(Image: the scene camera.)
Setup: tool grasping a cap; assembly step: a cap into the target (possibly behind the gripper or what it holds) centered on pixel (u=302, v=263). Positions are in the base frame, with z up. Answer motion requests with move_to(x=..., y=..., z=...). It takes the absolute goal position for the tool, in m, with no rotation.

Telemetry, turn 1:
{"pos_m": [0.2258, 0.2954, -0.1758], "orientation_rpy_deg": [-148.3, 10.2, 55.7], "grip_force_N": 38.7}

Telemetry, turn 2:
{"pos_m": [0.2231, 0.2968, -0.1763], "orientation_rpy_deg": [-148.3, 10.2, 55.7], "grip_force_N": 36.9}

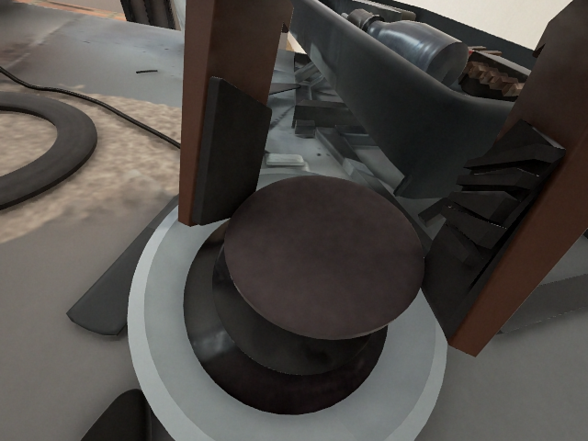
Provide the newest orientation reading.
[-148.3, 10.2, 55.7]

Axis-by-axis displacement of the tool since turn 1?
[-0.0027, 0.0014, -0.0005]

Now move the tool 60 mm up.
move_to(x=0.2231, y=0.2968, z=-0.1163)
